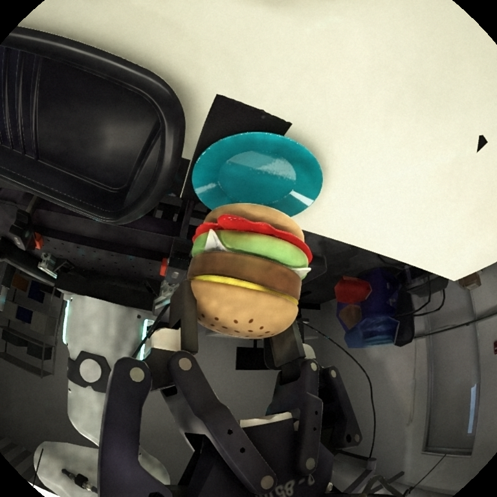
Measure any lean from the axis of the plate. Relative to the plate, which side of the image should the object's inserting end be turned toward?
Left
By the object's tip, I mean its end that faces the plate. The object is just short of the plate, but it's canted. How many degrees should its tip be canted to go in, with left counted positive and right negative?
+8.7°
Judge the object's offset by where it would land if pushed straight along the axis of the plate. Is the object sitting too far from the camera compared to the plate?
No
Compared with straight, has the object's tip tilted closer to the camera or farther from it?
Closer to the camera.
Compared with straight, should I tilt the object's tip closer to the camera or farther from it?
Farther from the camera.
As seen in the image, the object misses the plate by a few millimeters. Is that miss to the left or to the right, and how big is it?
To the left, 1.2 mm
